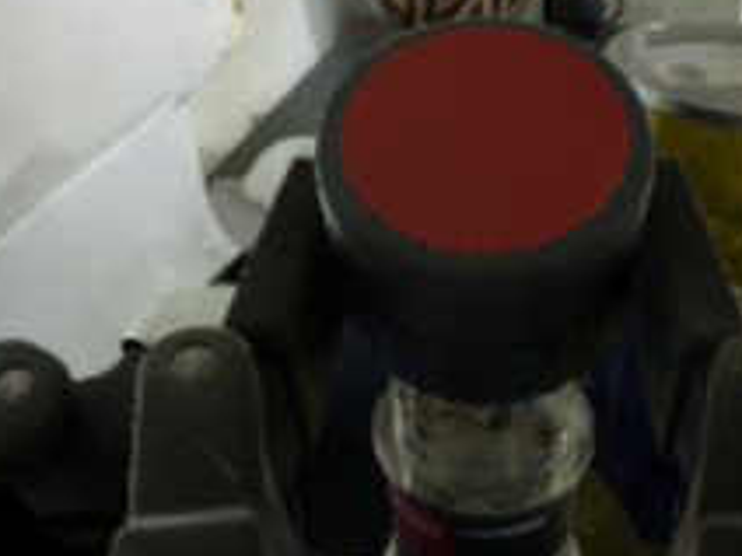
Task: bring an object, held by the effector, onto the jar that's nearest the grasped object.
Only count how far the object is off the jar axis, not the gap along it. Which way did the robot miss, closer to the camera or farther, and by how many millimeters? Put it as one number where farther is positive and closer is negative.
-6 mm

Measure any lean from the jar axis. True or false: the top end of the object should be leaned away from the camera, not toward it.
True

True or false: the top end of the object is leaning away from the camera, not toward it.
False

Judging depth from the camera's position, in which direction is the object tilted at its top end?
Toward the camera's position
